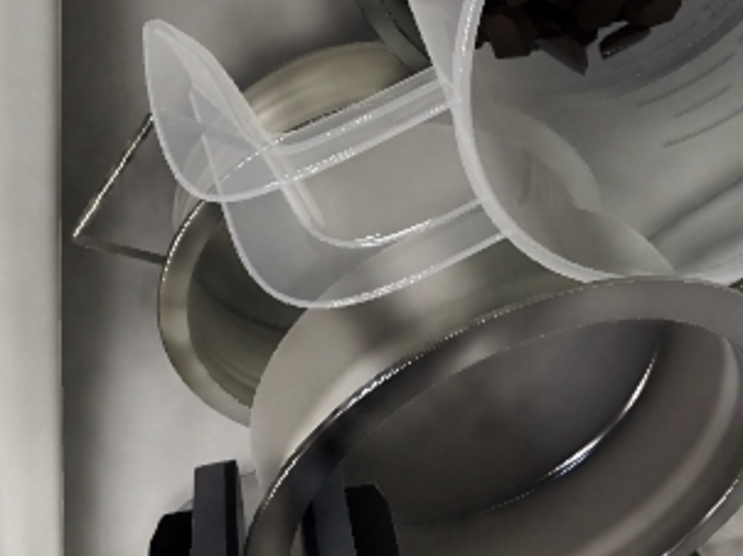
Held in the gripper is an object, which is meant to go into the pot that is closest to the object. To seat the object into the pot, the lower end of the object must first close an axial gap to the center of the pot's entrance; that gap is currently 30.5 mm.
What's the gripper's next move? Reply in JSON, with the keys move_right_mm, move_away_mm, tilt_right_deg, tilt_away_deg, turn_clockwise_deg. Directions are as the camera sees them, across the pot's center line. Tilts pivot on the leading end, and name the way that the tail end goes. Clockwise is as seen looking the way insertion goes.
{"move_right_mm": -8.0, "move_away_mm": 2.1, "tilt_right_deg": -5, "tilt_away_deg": 1, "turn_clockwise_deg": 0}
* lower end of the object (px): (467, 384)
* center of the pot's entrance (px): (391, 298)
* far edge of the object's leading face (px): (507, 495)
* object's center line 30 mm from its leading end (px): (535, 511)
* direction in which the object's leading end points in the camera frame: [-0.31, -0.63, 0.72]
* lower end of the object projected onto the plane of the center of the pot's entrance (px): (424, 278)
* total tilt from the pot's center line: 5°
